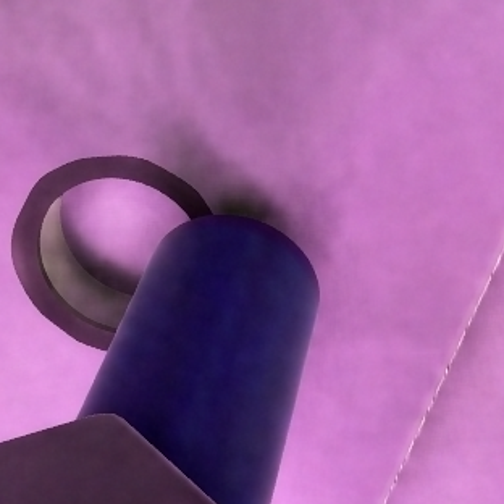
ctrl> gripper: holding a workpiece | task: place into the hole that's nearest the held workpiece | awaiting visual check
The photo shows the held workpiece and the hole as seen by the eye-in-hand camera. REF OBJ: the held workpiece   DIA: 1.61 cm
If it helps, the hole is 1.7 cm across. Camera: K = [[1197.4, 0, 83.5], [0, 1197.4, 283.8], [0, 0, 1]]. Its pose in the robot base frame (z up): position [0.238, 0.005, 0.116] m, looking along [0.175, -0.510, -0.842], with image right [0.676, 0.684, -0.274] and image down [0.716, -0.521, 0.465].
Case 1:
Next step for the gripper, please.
Swing the workpiece's tail end 6° to the near side, pivoting on its leading end. Shift the workpiece 11 mm left and 5 mm to the far side. Then guide it straight in.

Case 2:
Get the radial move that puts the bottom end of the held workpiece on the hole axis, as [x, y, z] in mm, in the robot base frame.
[-7.7, -9.1, 0.0]

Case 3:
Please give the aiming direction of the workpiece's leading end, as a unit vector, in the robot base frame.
[-0.06, 0.09, -0.99]

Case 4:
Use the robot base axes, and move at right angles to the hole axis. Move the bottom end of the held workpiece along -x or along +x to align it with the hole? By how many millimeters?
-x, 8 mm

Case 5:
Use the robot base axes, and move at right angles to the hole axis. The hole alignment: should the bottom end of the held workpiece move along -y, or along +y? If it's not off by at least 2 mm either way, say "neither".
-y

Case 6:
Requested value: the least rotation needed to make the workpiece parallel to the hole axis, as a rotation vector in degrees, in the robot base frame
[-5, -3, 0]
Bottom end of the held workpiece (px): [233, 286]
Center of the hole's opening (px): [120, 258]
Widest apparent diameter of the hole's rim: 173 px
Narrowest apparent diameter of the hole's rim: 150 px
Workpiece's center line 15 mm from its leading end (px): [197, 387]
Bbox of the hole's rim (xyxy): [37, 178, 205, 334]
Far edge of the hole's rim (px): [91, 325]
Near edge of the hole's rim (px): [151, 186]
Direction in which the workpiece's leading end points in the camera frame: [0.29, -0.55, 0.78]
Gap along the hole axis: 4 mm
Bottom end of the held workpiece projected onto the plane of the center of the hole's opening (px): [240, 266]
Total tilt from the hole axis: 6°
